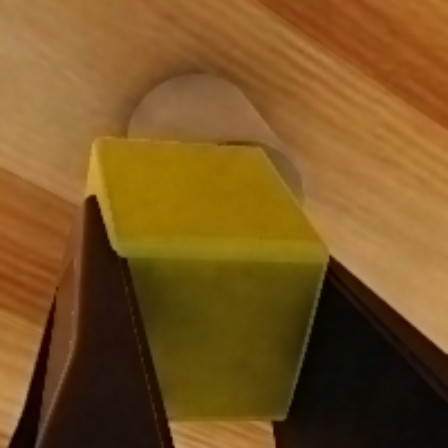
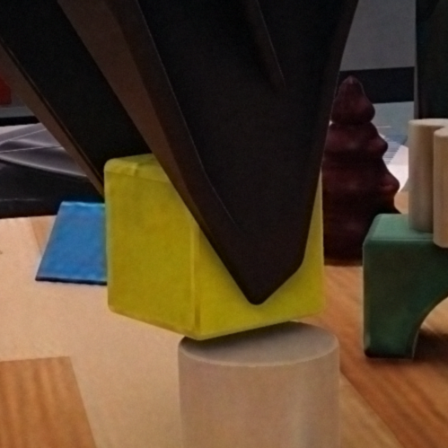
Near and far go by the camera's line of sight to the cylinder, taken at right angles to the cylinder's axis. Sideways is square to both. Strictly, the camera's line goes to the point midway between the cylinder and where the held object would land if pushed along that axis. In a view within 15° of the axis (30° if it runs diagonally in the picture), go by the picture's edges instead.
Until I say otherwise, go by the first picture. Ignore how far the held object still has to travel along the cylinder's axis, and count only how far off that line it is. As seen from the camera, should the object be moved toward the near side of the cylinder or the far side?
far
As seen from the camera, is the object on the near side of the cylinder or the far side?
near
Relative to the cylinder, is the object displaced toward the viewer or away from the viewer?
Toward the viewer
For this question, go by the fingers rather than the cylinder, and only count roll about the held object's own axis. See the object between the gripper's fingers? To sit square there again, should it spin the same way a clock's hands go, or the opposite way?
It should spin the same way as a clock's hands, by 5°.
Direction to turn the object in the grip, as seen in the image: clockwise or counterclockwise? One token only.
clockwise
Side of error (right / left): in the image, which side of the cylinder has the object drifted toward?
Left
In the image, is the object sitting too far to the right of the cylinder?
No
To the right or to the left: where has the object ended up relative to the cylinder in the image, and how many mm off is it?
To the left, 11.0 mm
